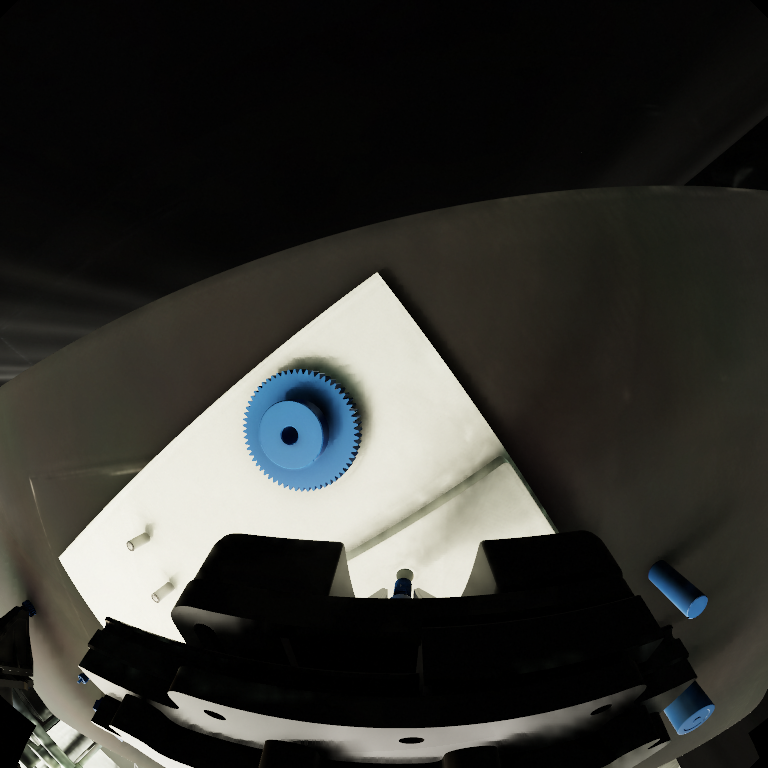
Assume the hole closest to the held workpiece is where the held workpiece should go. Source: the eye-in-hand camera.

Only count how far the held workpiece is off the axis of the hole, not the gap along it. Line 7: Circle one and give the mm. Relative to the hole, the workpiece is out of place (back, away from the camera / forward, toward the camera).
Forward, toward the camera, 2 mm

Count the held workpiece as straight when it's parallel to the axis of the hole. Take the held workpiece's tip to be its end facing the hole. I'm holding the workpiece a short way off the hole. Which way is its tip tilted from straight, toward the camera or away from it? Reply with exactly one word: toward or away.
away

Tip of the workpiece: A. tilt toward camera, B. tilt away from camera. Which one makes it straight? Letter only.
A

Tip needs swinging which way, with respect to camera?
Toward the camera.
